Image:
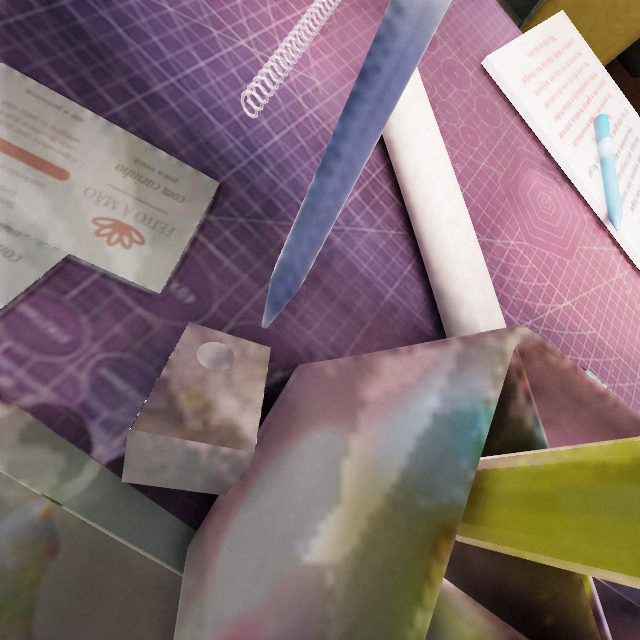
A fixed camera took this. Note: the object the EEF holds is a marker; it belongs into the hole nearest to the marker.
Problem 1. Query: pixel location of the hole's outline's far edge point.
(222, 343)
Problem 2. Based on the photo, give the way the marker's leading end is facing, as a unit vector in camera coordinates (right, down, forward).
[-0.44, 0.70, 0.56]
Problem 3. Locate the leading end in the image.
(264, 326)
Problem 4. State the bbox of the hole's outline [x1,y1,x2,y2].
[196, 341, 235, 370]
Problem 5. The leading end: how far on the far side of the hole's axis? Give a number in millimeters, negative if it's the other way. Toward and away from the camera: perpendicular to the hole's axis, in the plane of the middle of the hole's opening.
-0.5
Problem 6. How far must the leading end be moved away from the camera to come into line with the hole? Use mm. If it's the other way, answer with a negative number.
+0.5
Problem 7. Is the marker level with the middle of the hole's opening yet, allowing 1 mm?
no
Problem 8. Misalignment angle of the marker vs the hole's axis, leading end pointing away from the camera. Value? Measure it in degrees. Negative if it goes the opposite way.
+1
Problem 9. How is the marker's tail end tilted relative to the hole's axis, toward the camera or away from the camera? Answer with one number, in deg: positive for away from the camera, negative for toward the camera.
-1
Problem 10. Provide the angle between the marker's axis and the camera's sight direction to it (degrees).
49
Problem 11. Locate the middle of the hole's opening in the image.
(216, 355)
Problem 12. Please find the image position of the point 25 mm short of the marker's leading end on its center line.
(304, 241)
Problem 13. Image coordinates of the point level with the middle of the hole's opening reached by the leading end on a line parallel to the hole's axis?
(244, 367)
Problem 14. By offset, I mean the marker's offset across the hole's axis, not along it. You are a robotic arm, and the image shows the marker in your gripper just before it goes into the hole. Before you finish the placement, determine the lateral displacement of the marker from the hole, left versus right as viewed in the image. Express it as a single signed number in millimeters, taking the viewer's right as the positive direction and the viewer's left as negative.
+8.5 mm
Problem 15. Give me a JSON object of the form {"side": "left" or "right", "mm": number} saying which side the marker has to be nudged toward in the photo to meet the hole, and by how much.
{"side": "left", "mm": 8.5}
